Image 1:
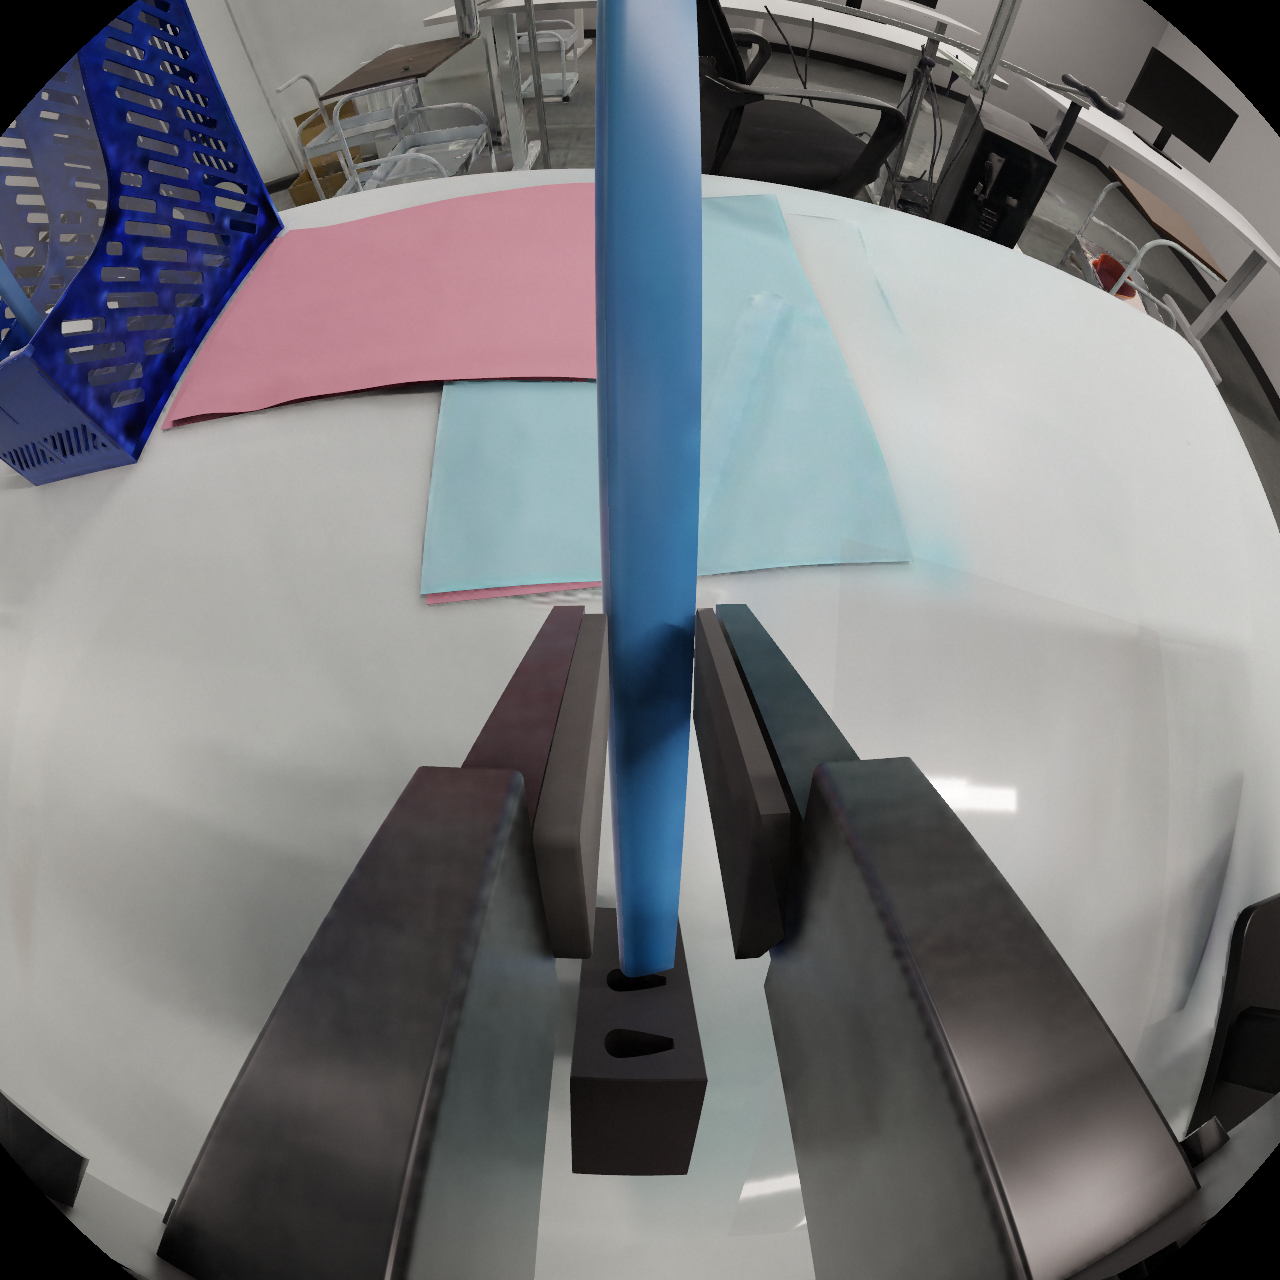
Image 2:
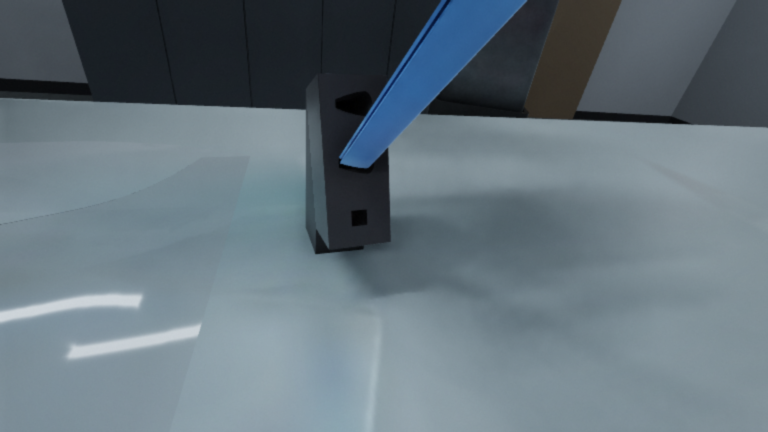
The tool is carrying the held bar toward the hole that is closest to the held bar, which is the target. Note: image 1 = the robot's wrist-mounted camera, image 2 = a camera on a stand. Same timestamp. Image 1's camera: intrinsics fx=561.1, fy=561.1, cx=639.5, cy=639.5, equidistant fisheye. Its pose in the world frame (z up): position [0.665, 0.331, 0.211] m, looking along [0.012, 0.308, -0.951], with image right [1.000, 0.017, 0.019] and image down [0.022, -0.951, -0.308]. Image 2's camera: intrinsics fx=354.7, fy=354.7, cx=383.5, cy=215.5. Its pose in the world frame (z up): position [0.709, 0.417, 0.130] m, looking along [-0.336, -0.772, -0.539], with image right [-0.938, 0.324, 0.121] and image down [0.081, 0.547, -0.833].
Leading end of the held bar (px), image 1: [646, 964]
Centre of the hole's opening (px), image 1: [636, 980]
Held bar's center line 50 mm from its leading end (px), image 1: [647, 826]
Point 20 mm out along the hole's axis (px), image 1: [640, 917]
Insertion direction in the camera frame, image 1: [-0.06, 1.00, 0.08]
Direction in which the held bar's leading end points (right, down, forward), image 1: [0.00, 0.89, 0.45]
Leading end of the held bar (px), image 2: [355, 159]
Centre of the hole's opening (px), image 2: [356, 162]
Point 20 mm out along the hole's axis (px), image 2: [370, 165]
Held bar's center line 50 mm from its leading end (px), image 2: [407, 94]
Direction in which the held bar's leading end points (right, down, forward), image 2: [-0.34, 0.20, 0.92]
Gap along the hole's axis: 6.9 mm
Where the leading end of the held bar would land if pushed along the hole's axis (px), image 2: [351, 158]
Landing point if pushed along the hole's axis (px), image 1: [644, 984]

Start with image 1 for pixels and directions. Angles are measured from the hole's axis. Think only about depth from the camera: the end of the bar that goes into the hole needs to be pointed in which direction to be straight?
Toward the camera

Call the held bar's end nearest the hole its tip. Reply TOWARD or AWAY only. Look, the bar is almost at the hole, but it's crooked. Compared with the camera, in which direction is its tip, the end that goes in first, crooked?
AWAY

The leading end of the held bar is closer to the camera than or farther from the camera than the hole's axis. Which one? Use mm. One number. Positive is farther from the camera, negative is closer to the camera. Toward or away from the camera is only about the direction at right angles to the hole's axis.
-1.5

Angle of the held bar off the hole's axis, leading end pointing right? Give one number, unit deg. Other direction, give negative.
2

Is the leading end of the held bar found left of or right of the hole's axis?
Right

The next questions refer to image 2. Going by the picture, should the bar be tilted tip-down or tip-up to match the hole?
tip-up
